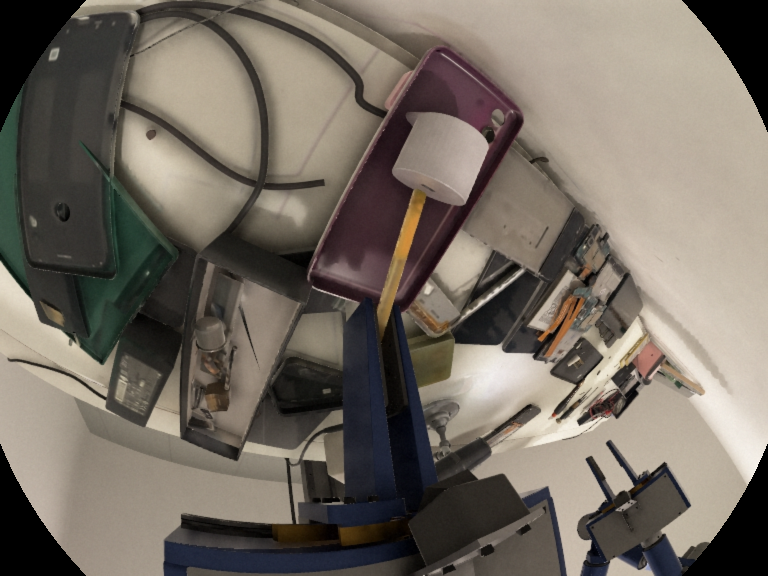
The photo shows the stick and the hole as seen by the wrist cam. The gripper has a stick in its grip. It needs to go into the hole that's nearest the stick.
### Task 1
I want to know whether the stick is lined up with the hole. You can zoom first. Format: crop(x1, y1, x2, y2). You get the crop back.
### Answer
crop(370, 160, 470, 260)
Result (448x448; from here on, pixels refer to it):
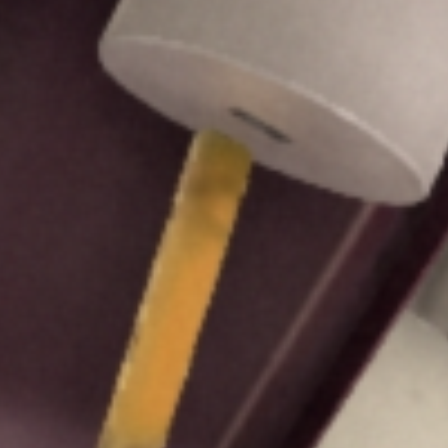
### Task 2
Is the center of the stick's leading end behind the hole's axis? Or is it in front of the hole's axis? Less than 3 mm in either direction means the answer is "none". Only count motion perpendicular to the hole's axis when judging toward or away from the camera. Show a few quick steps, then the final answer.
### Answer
Leading end at [226, 137], hole at [261, 125]
Gap along the axis ≈ 1.5 mm
Pushed straight in, it lands at [231, 125]
Its miss has a component of 11.8 px away from the viewer
Scale that way ≈ 2.07 px/mm
Offset = 11.8 / 2.07 = 5.7 mm
Answer: Behind
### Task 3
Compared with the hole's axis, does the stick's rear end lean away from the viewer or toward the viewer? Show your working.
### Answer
If it were straight, the stick would be seen about 78° from end-on
It's seen about 71° from end-on
Its rear end leans 78 - 71 = 7° toward the viewer, so its leading end points away from the viewer
Answer: Toward
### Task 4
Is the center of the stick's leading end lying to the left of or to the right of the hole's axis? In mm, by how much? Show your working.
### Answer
Leading end at [226, 137], hole at [261, 125]
Gap along the axis ≈ 1.5 mm
Pushed straight in, it lands at [231, 125]
Its miss has a component of 26.7 px to the left
Scale that way ≈ 9.45 px/mm
Offset = 26.7 / 9.45 = 2.8 mm
Answer: 2.8 mm left
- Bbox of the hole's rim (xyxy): [225, 109, 296, 142]
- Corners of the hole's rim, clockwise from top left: [225, 109], [243, 109], [296, 142], [277, 141]
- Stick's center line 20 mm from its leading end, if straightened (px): [151, 303]
